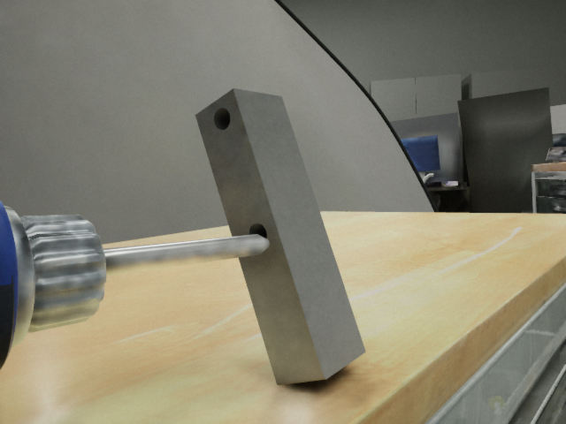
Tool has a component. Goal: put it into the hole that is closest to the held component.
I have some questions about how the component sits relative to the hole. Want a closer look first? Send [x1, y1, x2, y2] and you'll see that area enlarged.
[180, 160, 340, 320]
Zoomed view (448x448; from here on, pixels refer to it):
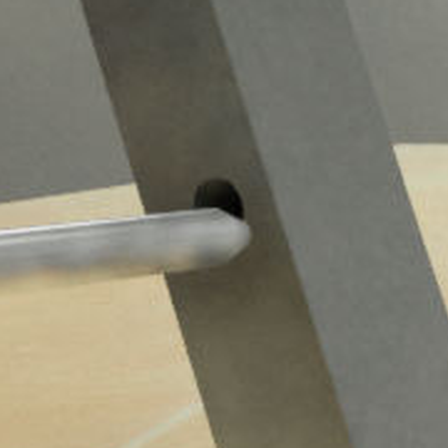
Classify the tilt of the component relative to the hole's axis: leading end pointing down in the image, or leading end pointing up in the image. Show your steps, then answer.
Leading end at (241, 234)
30 mm back along its center line: (16, 259)
If it were straight, that would be at (37, 279)
The difference has a component of 23.7 px up in the image
At about 10.62 px/mm, that's 23.7 / 10.62 = 2.2 mm
Its back end leans asin(2.2 / 30) = 4° that way, so its leading end points down in the image
Final answer: down
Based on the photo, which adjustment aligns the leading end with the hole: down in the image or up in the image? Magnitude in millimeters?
3.3 mm up
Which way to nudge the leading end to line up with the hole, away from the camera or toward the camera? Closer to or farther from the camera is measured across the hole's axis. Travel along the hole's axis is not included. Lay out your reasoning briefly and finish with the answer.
Leading end at (241, 234), hole at (217, 209)
Gap along the axis ≈ 3.3 mm
Pushed straight in, it lands at (259, 230)
Its miss has a component of 36.5 px toward the camera
Scale that way ≈ 6.68 px/mm
Offset = 36.5 / 6.68 = 5.5 mm
Final answer: away
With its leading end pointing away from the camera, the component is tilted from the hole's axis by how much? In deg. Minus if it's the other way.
-5
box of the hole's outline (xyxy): [193, 177, 243, 240]
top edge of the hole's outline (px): (211, 177)
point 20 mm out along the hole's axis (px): (93, 233)
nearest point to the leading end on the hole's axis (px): (199, 212)
